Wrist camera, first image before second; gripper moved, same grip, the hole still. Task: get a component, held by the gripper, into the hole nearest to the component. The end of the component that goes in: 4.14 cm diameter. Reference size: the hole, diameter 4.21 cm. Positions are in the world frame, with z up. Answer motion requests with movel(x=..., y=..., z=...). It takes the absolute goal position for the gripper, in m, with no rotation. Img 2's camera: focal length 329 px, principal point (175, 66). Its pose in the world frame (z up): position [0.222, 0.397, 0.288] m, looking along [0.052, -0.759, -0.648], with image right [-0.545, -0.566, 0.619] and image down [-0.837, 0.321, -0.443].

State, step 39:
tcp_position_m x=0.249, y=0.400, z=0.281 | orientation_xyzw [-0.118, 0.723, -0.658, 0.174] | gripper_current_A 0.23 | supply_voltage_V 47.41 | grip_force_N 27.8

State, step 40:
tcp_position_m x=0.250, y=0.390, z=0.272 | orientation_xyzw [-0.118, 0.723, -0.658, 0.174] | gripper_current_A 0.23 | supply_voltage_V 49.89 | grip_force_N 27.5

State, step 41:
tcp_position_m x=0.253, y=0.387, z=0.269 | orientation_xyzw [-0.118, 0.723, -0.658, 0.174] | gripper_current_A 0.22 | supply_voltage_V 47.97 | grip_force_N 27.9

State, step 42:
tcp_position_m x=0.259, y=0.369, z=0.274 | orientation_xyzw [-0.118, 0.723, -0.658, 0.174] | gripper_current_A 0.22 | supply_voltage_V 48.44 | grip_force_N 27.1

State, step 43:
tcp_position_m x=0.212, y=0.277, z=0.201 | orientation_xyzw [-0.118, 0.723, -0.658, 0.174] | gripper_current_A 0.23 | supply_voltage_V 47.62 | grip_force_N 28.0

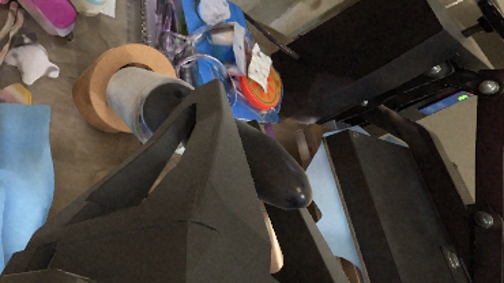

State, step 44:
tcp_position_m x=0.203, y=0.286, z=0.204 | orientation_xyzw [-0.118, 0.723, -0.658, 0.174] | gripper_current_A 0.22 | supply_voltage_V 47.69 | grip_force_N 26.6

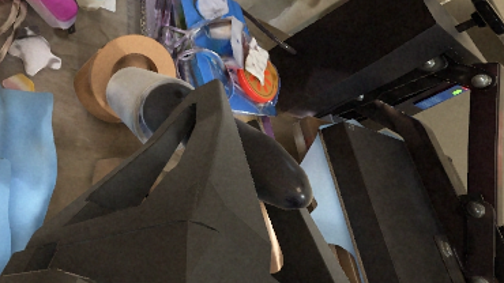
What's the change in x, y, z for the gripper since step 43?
x=-0.009, y=0.009, z=0.003
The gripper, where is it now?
x=0.203, y=0.286, z=0.204
